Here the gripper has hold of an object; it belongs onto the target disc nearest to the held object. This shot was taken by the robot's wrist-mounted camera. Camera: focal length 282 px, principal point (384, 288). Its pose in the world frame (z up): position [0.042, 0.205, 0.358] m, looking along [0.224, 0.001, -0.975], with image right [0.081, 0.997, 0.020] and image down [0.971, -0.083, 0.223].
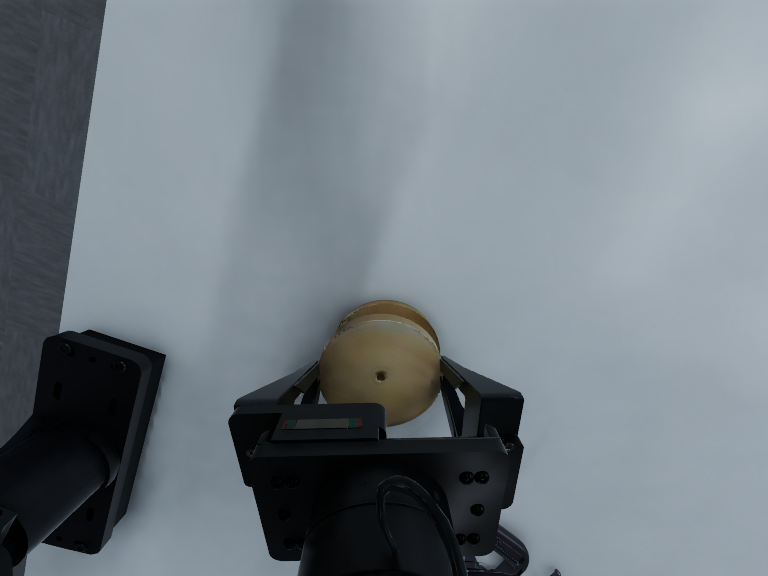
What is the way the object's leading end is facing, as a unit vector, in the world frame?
[-0.10, 0.01, -1.00]
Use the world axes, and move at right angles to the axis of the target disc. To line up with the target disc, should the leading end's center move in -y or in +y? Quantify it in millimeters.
+y, 4 mm
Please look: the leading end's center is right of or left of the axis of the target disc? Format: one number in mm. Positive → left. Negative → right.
4
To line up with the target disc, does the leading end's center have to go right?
yes
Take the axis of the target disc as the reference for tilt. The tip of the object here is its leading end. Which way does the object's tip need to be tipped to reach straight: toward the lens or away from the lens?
Away from the lens, by 6°.
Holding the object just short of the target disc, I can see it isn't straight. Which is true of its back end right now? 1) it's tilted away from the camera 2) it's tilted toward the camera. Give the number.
1
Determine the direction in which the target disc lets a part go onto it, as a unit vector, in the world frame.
[0.00, 0.00, -1.00]
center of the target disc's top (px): (385, 356)
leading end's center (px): (380, 368)
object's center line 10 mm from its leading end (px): (380, 376)
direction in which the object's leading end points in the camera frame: [-0.02, -0.32, 0.95]
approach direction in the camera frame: [-0.02, -0.22, 0.97]
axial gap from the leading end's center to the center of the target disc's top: 18 mm
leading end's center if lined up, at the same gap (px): (385, 367)
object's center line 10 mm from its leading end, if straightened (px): (380, 375)
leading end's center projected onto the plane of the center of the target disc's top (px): (380, 357)
